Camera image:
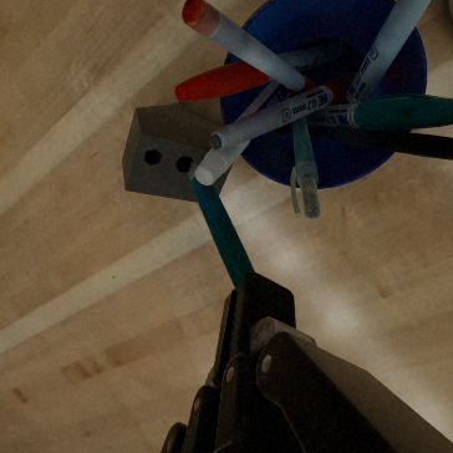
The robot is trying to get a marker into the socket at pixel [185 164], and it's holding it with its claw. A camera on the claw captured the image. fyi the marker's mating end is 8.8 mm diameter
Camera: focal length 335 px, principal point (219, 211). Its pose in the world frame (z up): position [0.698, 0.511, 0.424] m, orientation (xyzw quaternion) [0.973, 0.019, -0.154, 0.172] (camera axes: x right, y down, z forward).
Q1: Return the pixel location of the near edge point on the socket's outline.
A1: (181, 156)
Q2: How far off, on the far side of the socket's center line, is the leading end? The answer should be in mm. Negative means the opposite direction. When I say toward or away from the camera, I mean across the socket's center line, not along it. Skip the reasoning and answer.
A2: -6
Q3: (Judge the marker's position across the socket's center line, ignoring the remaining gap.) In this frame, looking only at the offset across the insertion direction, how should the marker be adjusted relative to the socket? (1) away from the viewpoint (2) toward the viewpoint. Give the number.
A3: 1
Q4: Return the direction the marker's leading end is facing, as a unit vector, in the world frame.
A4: [-0.56, 0.50, -0.65]
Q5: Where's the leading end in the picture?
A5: (191, 162)
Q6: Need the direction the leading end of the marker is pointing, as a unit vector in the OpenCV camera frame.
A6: [-0.35, -0.74, 0.58]
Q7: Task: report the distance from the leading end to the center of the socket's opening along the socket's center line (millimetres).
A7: 10
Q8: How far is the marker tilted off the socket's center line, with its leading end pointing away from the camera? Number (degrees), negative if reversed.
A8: -14
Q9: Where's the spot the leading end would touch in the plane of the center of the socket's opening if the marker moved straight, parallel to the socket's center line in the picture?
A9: (187, 153)
